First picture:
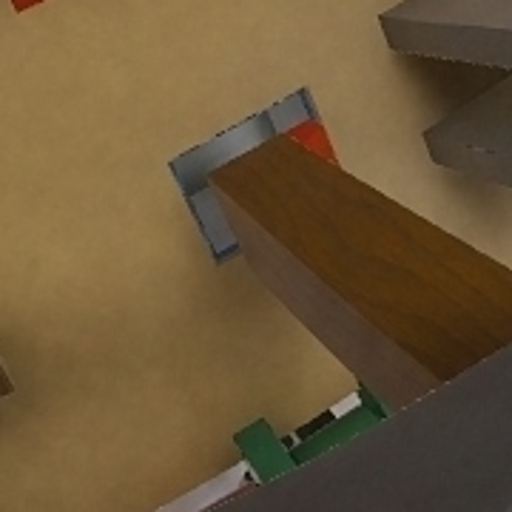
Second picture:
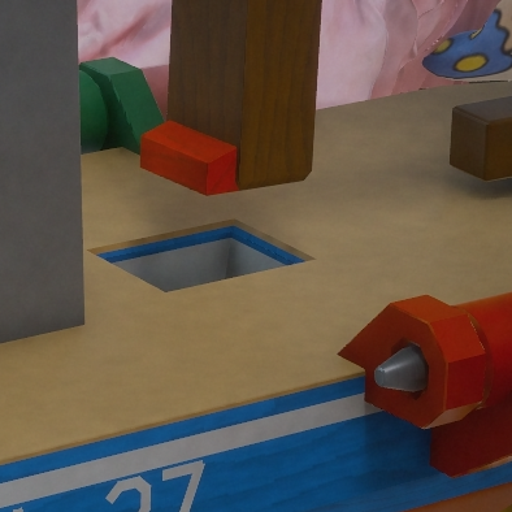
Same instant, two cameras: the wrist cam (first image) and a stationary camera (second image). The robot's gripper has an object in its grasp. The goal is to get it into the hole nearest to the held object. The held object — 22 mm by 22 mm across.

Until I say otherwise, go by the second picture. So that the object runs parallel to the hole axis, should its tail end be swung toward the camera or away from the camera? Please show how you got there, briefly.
Leading end at x=223, y=174
20 mm back along its center line: x=228, y=62
If it were straight, that would be at x=226, y=63
The difference has a component of 1.7 px away from the camera
At about 1.67 px/mm, that's 1.7 / 1.67 = 1.0 mm
Its tail end leans asin(1.0 / 20) = 3° that way, so its leading end points toward the camera
=> toward
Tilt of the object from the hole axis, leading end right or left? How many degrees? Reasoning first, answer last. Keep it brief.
Leading end at x=223, y=174
20 mm back along its center line: x=228, y=62
If it were straight, that would be at x=226, y=63
The difference has a component of 2.5 px right
At about 5.83 px/mm, that's 2.5 / 5.83 = 0.4 mm
Its tail end leans asin(0.4 / 20) = 1° that way, so its leading end points left
=> left, 1°
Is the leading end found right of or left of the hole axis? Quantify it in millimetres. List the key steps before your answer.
Leading end at x=223, y=174, hole at x=201, y=254
Gap along the axis ≈ 15.0 mm
Pushed straight in, it lands at x=220, y=255
Its miss has a component of 19.5 px right
Scale that way ≈ 5.71 px/mm
Offset = 19.5 / 5.71 = 3.4 mm
=> right, 3.4 mm
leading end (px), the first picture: x=278, y=192
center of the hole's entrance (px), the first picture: x=262, y=176
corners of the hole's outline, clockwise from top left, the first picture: x=168, y=161, x=306, y=86, x=348, y=188, x=217, y=265
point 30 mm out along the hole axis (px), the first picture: x=332, y=217
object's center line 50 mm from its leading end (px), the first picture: x=417, y=297
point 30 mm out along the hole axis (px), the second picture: x=205, y=90
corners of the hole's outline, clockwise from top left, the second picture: x=88, y=250, x=234, y=219, x=314, y=259, x=166, y=291
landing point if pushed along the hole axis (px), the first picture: x=247, y=173
